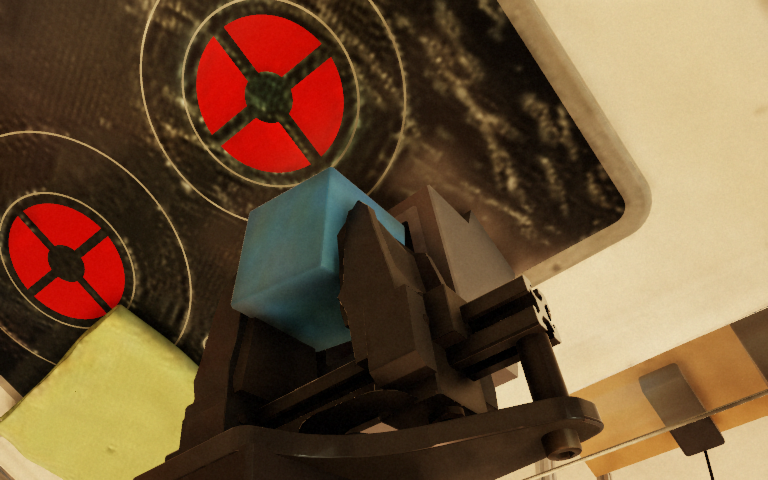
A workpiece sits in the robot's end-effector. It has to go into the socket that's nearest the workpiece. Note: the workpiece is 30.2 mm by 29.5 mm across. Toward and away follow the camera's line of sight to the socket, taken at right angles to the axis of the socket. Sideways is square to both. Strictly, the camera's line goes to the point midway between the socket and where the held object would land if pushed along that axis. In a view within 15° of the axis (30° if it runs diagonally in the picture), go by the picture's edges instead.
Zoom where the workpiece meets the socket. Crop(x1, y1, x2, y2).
crop(210, 170, 460, 420)
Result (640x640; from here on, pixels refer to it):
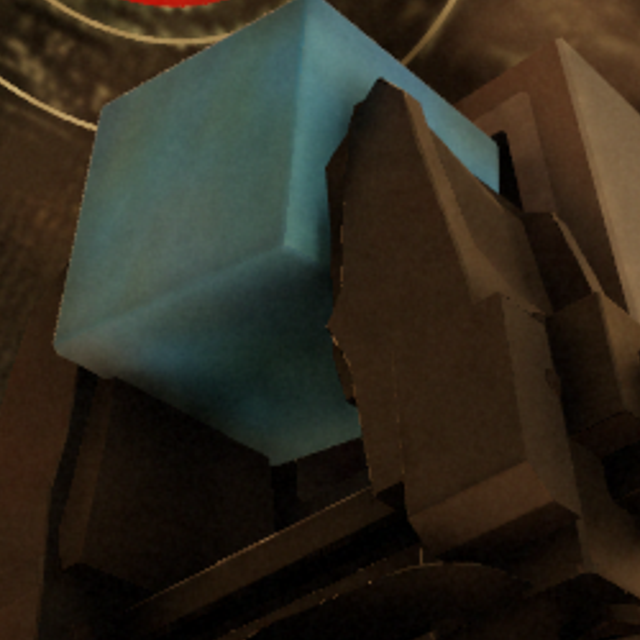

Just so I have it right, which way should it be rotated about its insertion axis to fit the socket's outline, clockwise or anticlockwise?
Anticlockwise

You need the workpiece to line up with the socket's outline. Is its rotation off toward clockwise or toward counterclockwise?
It's off toward clockwise.

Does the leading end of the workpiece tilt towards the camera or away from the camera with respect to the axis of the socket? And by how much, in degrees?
0°

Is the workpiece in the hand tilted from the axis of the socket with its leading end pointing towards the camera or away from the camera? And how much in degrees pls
0°

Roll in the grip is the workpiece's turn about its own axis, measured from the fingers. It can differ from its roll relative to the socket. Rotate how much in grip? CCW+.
+9°
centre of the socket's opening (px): (405, 310)
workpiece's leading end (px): (389, 306)
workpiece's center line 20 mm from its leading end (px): (258, 219)
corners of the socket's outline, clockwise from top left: (281, 266), (505, 127), (558, 366), (298, 505)
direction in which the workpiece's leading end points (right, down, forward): [0.61, 0.48, 0.63]
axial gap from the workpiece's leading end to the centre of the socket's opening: 2.3 mm
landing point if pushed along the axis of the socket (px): (402, 316)
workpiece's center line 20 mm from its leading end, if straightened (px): (259, 219)
